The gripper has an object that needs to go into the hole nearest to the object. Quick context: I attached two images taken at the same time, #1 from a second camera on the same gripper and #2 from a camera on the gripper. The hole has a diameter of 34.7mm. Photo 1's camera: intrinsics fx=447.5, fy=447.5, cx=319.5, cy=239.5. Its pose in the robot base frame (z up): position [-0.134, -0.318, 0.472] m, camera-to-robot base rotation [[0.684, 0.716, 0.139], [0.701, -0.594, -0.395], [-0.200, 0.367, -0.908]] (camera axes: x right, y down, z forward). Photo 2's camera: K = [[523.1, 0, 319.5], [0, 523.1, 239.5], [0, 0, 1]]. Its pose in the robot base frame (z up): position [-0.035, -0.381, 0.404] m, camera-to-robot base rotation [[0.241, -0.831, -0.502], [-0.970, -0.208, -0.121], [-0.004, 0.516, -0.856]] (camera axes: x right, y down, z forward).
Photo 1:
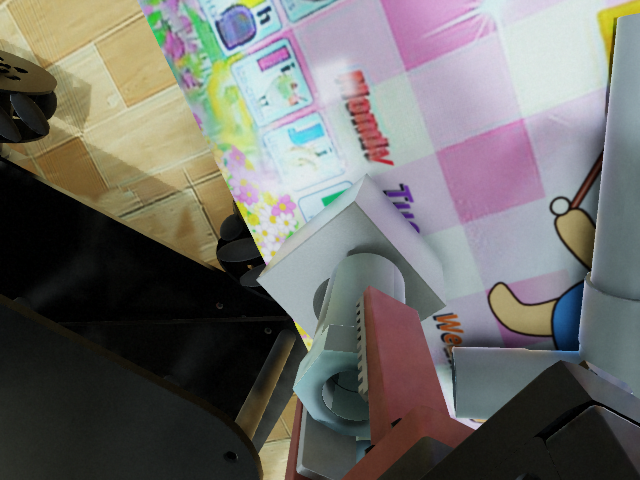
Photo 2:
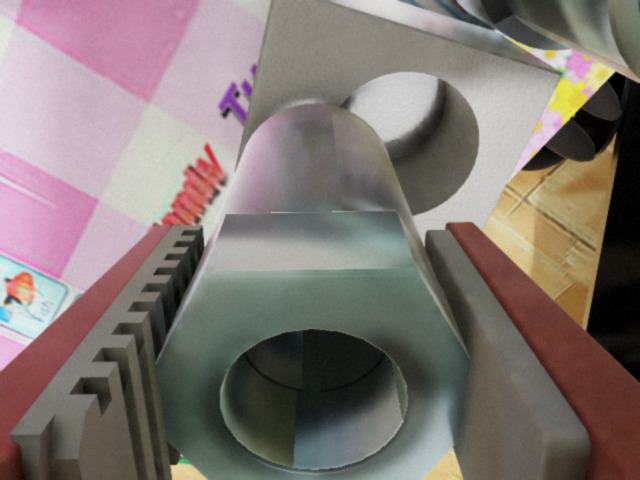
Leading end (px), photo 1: (366, 286)
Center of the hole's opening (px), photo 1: (349, 307)
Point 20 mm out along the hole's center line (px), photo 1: (342, 331)
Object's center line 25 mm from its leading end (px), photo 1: (362, 320)
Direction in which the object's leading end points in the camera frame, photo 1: [0.15, -0.41, 0.90]
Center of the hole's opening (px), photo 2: (401, 150)
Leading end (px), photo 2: (315, 179)
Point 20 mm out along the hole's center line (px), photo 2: (415, 188)
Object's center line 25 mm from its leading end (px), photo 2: (315, 233)
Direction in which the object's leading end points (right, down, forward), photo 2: [-0.01, -0.46, 0.89]
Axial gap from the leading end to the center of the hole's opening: 11.4 mm
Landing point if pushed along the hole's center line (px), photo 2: (316, 159)
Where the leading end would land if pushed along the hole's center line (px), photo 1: (369, 275)

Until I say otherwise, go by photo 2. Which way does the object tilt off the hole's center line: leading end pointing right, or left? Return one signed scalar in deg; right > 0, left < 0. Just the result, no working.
-1

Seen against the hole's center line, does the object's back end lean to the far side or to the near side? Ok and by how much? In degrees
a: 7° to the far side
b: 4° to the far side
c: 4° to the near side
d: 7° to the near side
c

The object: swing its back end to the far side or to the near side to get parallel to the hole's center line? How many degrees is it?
4° to the far side
